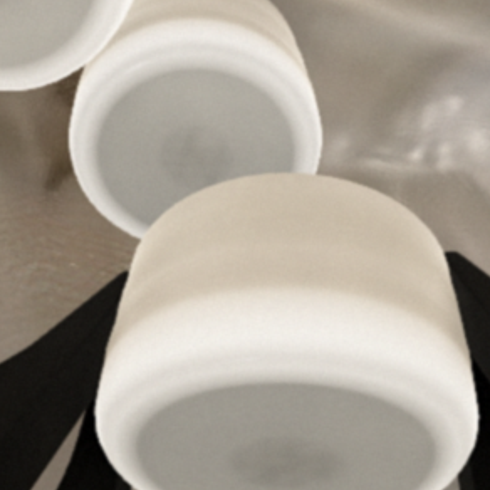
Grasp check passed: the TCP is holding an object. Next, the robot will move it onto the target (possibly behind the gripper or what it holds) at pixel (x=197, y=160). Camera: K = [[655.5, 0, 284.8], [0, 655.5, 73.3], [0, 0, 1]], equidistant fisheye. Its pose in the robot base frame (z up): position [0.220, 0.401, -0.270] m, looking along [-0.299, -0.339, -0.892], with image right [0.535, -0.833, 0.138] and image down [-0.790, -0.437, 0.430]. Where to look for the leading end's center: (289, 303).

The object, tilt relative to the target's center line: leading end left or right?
Right

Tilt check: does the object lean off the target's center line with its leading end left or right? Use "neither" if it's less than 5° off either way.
Right

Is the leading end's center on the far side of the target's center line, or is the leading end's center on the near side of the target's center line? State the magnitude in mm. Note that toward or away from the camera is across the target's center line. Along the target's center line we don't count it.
8.8 mm to the far side

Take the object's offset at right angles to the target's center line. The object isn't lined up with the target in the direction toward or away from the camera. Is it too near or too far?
Too far

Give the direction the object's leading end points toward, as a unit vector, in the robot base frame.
[0.09, -0.13, -0.99]

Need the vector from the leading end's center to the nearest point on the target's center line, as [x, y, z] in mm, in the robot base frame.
[-0.6, 15.8, 0.0]

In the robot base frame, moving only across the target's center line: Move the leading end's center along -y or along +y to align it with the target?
+y

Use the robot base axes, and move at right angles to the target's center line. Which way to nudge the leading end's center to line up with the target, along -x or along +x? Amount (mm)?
0.6 mm -x
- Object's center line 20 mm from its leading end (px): (287, 399)
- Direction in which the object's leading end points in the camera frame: [0.02, -0.44, 0.90]
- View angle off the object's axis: 46°
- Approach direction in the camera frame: [-0.14, -0.43, 0.89]
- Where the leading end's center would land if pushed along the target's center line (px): (266, 187)
